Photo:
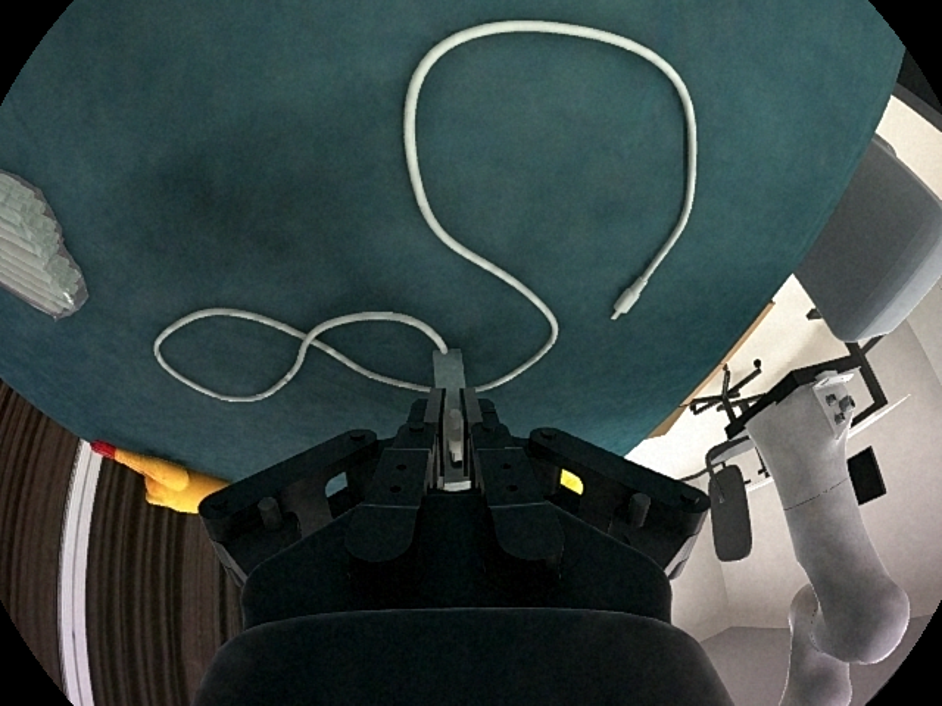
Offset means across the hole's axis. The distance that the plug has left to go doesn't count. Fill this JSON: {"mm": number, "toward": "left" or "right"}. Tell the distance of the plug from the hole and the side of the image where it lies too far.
{"mm": 2, "toward": "left"}
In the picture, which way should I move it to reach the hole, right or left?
right
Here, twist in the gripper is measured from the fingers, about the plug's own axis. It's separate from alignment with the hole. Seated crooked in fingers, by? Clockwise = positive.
-13°
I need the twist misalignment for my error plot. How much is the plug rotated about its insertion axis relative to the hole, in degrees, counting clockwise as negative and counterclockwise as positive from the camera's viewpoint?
8°
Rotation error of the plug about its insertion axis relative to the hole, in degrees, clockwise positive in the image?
-8
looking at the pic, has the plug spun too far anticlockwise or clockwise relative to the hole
anticlockwise
